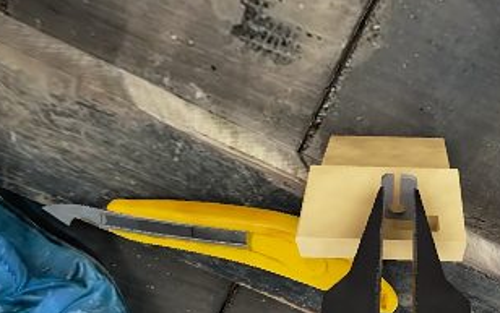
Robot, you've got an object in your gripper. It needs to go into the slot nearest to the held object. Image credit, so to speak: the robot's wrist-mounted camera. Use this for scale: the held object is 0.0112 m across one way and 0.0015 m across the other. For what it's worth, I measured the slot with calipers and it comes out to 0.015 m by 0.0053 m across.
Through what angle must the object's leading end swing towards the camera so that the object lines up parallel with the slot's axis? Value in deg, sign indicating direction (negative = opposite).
-11

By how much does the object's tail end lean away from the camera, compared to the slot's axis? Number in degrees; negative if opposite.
+11
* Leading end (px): (398, 218)
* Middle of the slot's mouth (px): (415, 222)
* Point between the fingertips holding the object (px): (399, 185)
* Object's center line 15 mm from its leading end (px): (399, 185)
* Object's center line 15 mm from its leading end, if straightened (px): (399, 192)
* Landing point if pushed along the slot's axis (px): (398, 220)
